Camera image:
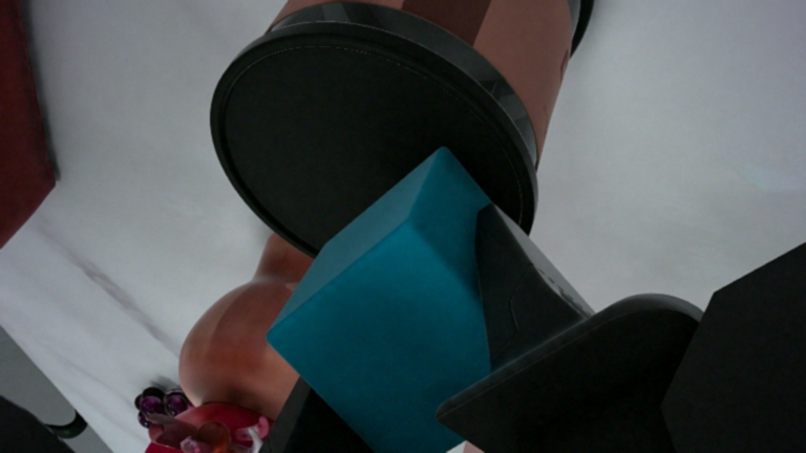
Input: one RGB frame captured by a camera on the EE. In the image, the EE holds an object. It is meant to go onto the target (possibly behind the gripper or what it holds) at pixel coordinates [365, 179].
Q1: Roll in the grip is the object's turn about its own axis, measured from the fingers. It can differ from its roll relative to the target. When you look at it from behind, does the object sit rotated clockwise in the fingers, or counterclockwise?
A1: clockwise
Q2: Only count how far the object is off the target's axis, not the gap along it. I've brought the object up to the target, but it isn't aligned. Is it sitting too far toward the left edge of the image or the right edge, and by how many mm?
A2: The right edge, 24 mm
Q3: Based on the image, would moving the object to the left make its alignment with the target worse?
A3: No
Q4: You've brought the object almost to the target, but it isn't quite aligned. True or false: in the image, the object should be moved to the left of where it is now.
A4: True
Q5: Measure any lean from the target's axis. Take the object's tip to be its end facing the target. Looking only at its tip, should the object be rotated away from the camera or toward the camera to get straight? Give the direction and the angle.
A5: Toward the camera, 24°
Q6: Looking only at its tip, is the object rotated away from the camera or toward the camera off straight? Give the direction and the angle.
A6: Away from the camera, 24°
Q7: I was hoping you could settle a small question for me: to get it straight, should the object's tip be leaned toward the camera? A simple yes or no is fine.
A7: Yes
